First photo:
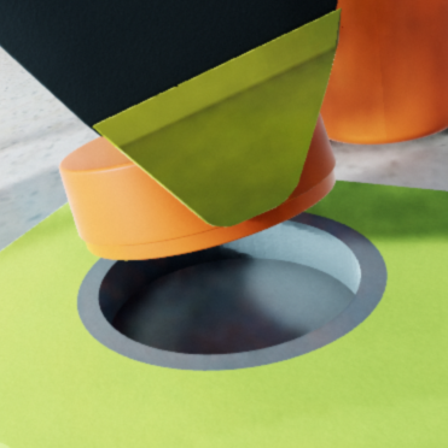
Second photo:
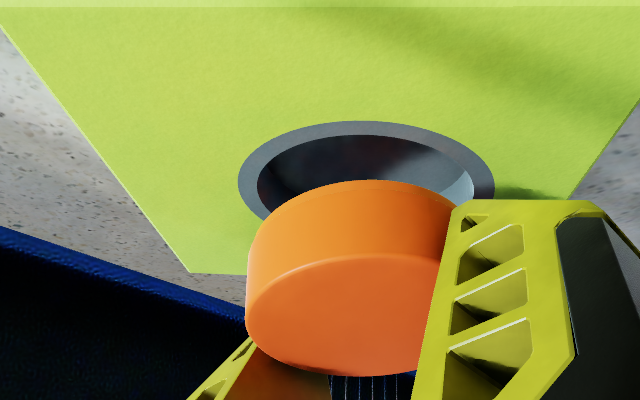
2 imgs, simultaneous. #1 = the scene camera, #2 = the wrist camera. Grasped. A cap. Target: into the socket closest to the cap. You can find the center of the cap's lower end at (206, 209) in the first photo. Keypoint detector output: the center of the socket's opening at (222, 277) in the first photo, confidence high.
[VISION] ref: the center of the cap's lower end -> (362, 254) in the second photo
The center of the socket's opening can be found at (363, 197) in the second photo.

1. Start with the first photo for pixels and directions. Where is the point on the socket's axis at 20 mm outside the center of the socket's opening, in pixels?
(208, 191)
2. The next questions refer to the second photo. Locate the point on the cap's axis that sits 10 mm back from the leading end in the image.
(365, 292)
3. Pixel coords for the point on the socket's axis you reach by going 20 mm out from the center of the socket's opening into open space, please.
(360, 275)
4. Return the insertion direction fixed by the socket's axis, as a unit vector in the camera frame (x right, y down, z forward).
[0.07, -0.87, 0.48]
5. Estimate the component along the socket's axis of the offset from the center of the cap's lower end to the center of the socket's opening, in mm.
15.6
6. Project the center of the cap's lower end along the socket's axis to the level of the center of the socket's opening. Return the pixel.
(364, 195)
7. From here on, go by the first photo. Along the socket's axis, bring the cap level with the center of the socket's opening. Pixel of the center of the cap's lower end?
(217, 275)
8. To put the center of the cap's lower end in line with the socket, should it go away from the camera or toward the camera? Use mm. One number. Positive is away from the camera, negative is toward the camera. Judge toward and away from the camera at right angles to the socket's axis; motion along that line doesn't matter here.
-1.1
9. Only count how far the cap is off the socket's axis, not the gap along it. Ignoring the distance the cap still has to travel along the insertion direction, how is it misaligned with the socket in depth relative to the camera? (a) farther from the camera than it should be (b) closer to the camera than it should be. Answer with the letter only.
a
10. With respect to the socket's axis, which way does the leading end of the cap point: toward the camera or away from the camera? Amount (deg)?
11° toward
